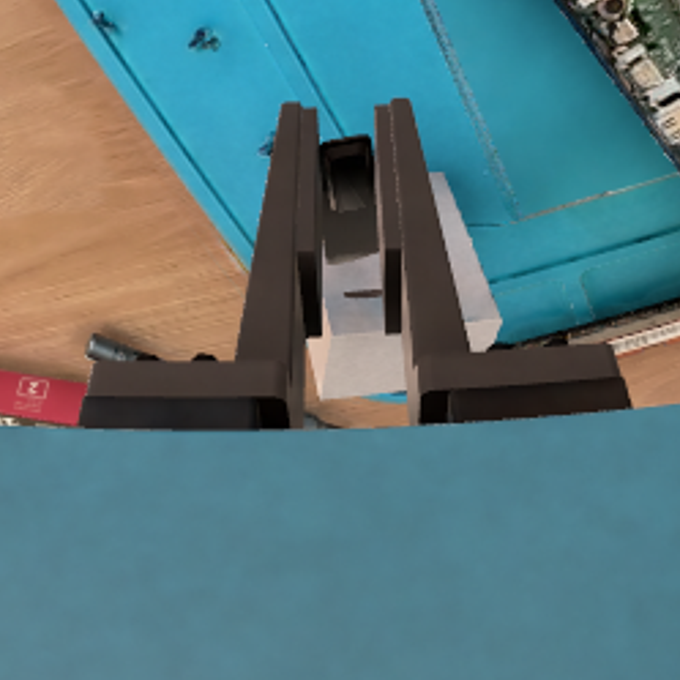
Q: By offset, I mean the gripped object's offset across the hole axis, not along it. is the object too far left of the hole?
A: yes
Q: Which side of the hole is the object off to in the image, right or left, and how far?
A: Left, 6.5 mm
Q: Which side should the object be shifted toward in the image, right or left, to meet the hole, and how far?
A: Right, 6.5 mm
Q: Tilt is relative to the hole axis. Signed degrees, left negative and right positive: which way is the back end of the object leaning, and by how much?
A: -5°
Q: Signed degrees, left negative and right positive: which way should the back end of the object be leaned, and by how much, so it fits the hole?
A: +5°
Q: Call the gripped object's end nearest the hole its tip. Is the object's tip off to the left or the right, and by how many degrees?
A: The right, 5°
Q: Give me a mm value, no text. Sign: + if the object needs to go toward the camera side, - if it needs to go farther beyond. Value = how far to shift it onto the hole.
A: -1.6
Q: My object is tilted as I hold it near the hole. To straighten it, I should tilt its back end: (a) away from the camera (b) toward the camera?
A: a
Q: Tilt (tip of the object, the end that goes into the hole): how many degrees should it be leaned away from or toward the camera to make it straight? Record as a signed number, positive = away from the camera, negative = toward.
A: -22°
